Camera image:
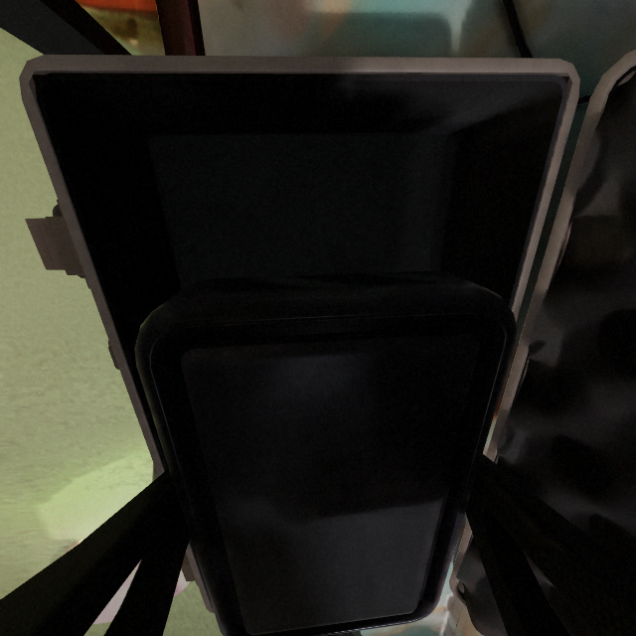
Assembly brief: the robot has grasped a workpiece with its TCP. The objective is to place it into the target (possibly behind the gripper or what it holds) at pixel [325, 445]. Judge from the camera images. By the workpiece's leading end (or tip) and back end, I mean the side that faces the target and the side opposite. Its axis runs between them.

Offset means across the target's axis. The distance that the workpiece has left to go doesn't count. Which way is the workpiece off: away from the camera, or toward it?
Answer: toward
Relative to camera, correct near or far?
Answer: Far
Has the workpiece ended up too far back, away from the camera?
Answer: No
